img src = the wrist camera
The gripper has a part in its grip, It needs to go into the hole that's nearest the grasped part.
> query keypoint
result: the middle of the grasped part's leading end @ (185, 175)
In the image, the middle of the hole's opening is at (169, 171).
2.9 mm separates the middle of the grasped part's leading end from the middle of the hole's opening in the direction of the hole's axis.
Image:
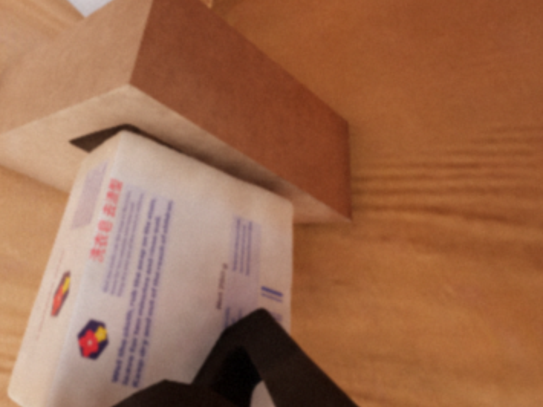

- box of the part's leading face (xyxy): [82, 124, 293, 212]
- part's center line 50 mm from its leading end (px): (159, 336)
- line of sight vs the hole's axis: 72°
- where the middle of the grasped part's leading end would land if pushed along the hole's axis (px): (187, 167)
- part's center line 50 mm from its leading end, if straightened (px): (157, 336)

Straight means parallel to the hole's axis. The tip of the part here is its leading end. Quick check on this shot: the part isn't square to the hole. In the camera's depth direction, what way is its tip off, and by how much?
Away from the camera, 2°

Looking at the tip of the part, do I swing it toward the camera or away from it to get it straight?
Toward

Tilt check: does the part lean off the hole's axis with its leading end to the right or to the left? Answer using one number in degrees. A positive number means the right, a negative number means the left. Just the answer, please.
-1

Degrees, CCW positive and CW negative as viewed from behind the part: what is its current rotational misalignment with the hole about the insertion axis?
13°

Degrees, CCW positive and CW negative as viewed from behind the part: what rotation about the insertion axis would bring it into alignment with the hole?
-13°

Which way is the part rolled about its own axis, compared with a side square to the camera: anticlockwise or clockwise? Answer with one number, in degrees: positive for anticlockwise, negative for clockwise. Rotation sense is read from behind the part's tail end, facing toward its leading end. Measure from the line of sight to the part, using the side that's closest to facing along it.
-29

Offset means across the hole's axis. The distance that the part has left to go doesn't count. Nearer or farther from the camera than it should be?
nearer

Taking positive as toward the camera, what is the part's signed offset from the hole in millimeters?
+8 mm

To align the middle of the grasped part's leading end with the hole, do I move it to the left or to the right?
left

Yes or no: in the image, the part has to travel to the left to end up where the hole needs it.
Yes
